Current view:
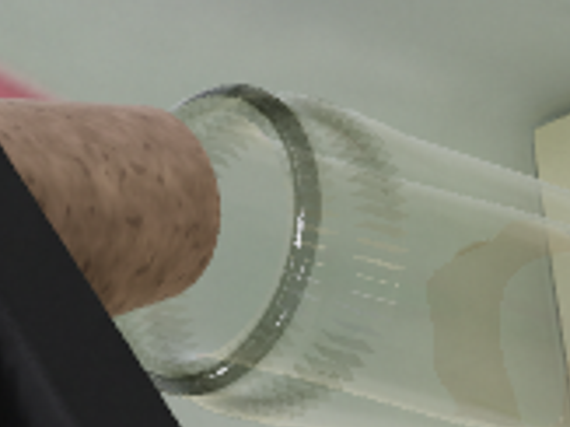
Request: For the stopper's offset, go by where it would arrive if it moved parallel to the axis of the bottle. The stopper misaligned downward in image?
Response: No
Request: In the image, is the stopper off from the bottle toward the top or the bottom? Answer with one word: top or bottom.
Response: top
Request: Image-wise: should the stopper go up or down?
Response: Down
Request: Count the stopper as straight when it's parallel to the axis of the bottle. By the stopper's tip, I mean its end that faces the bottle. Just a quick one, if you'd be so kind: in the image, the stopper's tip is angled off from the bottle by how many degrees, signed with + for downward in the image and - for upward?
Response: -16°
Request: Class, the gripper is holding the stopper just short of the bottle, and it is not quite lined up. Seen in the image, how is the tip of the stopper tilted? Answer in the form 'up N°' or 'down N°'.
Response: up 16°
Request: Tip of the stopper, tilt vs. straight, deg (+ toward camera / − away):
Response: -12°
